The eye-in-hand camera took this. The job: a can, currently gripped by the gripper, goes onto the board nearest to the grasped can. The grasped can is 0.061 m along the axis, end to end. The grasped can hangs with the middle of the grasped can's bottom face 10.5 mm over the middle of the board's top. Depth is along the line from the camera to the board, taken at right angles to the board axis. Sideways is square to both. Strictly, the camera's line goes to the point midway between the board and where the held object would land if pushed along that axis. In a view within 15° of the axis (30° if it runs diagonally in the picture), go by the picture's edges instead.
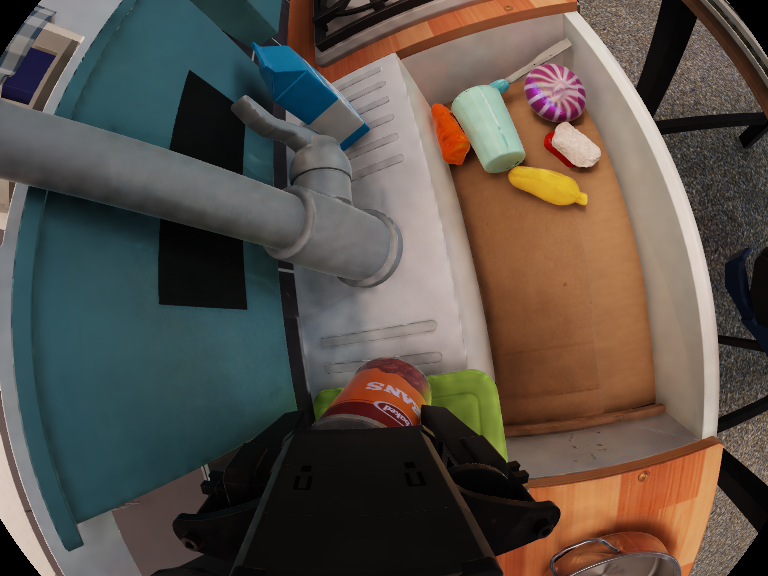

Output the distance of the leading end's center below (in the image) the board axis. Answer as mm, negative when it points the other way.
-23.6
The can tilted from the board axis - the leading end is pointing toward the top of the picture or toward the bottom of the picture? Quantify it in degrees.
17 degrees up
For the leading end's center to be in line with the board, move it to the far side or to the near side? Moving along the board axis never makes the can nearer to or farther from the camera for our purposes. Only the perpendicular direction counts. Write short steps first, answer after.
Leading end at [390, 394], board at [392, 444]
Gap along the axis ≈ 10.5 mm
Pushed straight on, it lands at [398, 390]
Its miss has a component of 38.7 px to the near side
Scale that way ≈ 1.47 px/mm
Offset = 38.7 / 1.47 = 26.3 mm
So: far side
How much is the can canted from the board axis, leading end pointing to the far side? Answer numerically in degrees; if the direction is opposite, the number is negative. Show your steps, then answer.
Leading end at [390, 394]
30 mm back along its center line: [376, 423]
If it were straight, that would be at [363, 410]
The difference has a component of 1.1 px to the near side
At about 1.81 px/mm, that's 1.1 / 1.81 = 0.6 mm
Its tail end leans asin(0.6 / 30) = 1° that way, so its leading end points to the far side
So: 1
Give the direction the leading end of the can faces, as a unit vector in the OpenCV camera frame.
[0.23, -0.13, 0.96]
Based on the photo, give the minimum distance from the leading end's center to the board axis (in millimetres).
35.3
